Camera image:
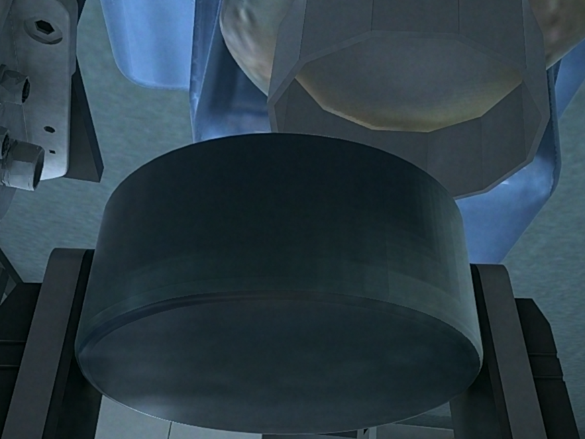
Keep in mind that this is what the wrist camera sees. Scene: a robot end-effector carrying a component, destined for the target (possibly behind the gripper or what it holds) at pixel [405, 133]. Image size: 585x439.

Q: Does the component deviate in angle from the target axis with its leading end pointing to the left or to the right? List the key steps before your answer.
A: Leading end at (286, 247)
20 mm back along its center line: (284, 355)
If it were straight, that would be at (273, 357)
The difference has a component of 11.6 px to the right
At about 6.3 px/mm, that's 11.6 / 6.3 = 1.8 mm
Its rear end leans asin(1.8 / 20) = 5° that way, so its leading end points to the left
So: Left
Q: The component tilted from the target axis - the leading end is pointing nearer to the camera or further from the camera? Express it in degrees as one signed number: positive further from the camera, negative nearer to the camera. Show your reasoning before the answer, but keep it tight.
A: Leading end at (286, 247)
20 mm back along its center line: (284, 355)
If it were straight, that would be at (273, 357)
The difference has a component of 2.0 px nearer to the camera
At about 2.11 px/mm, that's 2.0 / 2.11 = 0.9 mm
Its rear end leans asin(0.9 / 20) = 3° that way, so its leading end points further from the camera
So: 3
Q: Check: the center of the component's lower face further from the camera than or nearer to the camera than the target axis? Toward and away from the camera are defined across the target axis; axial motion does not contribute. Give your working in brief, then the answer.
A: Leading end at (286, 247), target at (405, 133)
Gap along the axis ≈ 29.9 mm
Pushed straight on, it lands at (303, 110)
Its miss has a component of 14.8 px nearer to the camera
Scale that way ≈ 3.26 px/mm
Offset = 14.8 / 3.26 = 4.5 mm
So: Nearer
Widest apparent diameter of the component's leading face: 360 px
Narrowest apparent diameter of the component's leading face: 189 px
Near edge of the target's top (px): (424, 29)
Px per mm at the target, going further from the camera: 3.2
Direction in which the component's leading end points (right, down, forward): [-0.02, -0.87, 0.50]
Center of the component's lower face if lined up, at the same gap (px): (400, 268)
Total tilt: 6°
